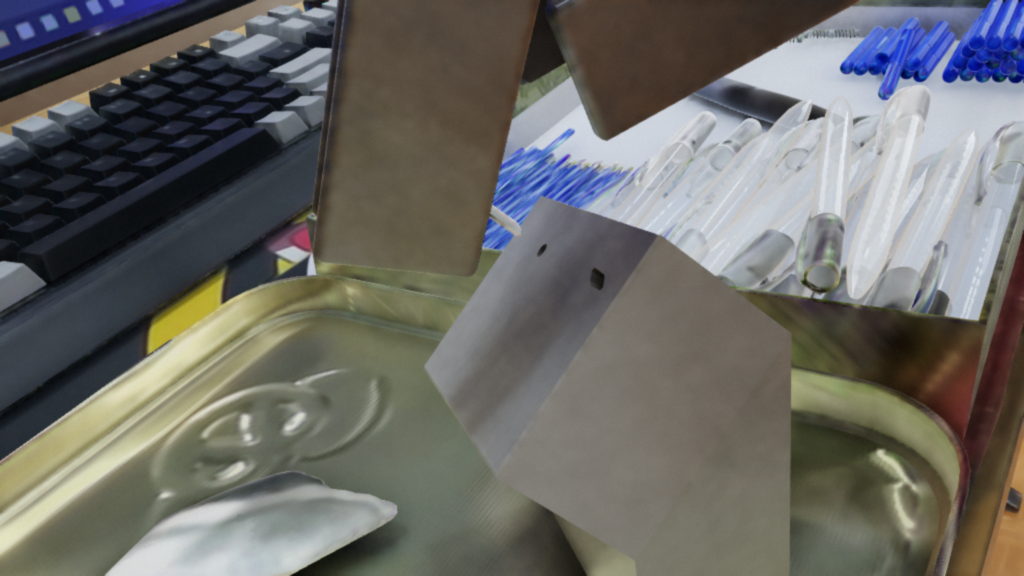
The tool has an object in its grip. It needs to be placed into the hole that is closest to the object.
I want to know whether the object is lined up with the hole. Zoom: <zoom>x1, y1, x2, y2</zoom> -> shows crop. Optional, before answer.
<zoom>440, 150, 620, 330</zoom>
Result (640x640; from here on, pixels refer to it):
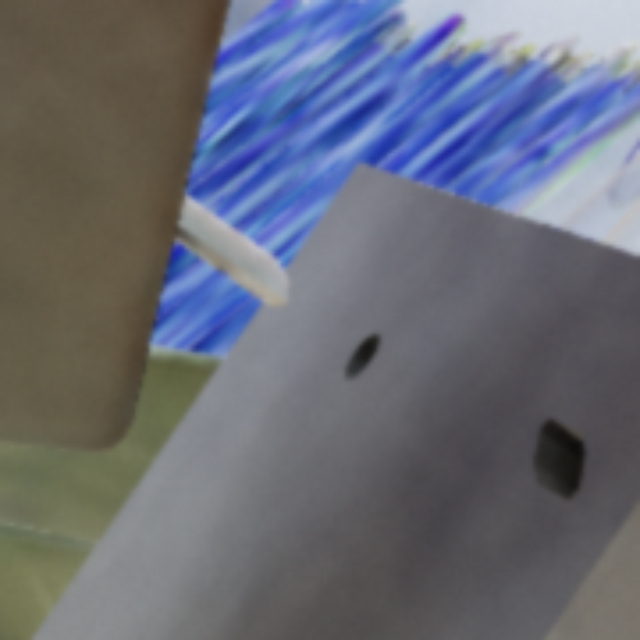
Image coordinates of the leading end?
(281, 288)
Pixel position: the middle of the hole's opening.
(559, 458)
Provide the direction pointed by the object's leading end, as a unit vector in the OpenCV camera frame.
[0.78, 0.53, 0.32]
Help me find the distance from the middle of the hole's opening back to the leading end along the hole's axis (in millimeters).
16.3
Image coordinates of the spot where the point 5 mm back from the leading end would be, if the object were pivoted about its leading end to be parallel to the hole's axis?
(199, 230)
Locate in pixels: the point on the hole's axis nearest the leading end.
(301, 274)
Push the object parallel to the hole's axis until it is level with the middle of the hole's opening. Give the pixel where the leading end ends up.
(537, 470)
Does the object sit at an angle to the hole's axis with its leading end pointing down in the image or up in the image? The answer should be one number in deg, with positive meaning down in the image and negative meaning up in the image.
0
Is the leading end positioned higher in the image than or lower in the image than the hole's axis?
Lower
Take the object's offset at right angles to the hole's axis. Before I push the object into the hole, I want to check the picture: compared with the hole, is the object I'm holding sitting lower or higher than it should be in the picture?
lower
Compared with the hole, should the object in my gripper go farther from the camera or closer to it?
It should go closer to the camera.
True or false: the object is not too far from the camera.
False
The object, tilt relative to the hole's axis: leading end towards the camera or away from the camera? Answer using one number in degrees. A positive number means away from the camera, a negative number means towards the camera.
0
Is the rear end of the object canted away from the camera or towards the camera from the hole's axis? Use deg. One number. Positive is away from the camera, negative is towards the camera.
0
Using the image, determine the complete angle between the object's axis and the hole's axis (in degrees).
0
